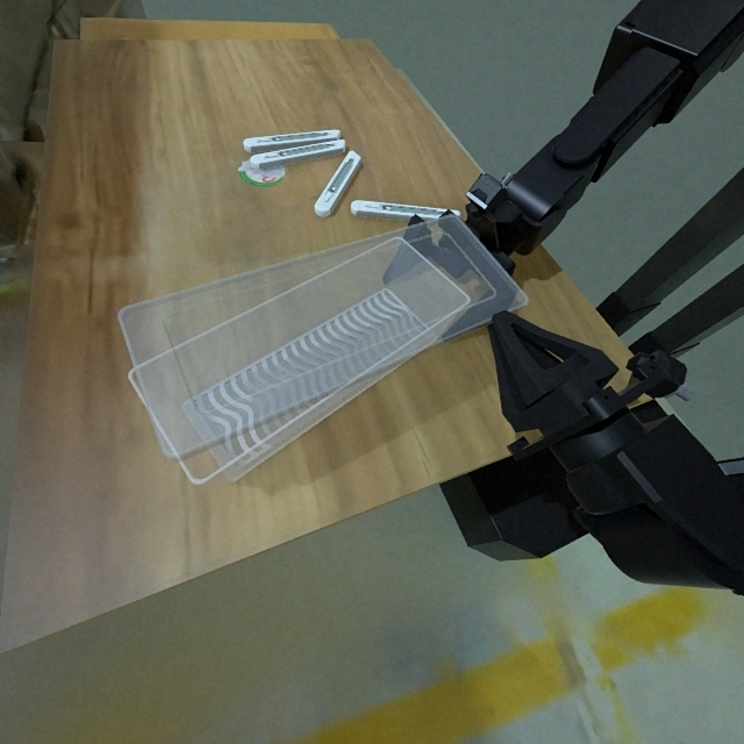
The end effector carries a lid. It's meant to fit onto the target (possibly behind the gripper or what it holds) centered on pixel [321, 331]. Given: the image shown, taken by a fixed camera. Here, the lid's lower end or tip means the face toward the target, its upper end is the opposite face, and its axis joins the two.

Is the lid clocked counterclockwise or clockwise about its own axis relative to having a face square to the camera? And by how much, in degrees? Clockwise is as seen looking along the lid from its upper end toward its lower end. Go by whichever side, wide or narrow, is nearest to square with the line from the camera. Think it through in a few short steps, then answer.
Across its lower end, its midline runs from (142, 385) to (487, 261)
Square to the camera, that would run from (150, 279) to (524, 341)
So it's rolled about 35° counterclockwise
Final answer: Counterclockwise, 35°
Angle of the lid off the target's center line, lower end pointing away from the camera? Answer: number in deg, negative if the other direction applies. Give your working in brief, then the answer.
If it were straight, the lid would be seen about 39° from end-on
It's seen about 37° from end-on
Its upper end leans 39 - 37 = 2° closer to the camera, so its lower end points farther from the camera
Final answer: 2
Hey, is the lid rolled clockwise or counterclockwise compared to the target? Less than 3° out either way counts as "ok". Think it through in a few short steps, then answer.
Across its lower end, its midline runs from (142, 385) to (487, 261)
Matched to the target, that would run from (158, 418) to (469, 242)
So it's rolled about 10° clockwise
Final answer: Clockwise
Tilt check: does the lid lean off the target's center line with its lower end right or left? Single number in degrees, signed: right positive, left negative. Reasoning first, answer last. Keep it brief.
Lower end at (347, 311)
10 mm back along its center line: (348, 303)
If it were straight, that would be at (347, 303)
The difference has a component of 0.5 px right
At about 1.36 px/mm, that's 0.5 / 1.36 = 0.4 mm
Its upper end leans asin(0.4 / 10) = 2° that way, so its lower end points left
Final answer: -2
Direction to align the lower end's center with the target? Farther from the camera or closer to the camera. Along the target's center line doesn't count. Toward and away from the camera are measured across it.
Farther
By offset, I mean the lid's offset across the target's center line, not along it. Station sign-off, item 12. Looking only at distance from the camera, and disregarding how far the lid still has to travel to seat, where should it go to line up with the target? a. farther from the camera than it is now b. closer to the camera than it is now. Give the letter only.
a
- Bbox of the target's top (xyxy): [123, 234, 474, 489]
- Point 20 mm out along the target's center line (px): (321, 316)
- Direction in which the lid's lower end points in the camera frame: [-0.15, 0.46, 0.88]
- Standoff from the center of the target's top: 38.2 mm
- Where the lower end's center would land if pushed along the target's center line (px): (344, 340)
